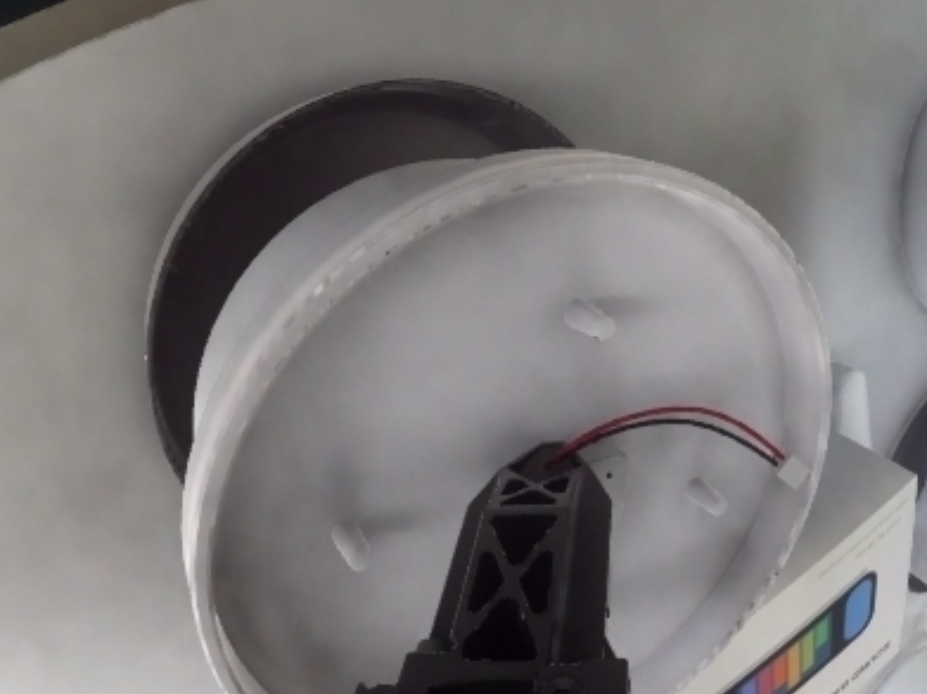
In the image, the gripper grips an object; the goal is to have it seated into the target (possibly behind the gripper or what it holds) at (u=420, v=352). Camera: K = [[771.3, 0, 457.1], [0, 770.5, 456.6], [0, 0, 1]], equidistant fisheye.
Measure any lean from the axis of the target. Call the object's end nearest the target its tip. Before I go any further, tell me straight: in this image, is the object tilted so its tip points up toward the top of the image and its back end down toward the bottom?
Yes

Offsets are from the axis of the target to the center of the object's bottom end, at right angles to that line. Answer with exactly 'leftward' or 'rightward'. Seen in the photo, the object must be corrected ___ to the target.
rightward

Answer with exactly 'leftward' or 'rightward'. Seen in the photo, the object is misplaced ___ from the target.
leftward

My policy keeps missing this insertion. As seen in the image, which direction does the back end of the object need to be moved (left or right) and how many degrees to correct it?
Right, 2 degrees

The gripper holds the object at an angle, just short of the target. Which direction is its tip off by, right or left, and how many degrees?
Right, 2 degrees

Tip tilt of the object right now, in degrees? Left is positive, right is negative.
-2°

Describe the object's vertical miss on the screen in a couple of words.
Too far down
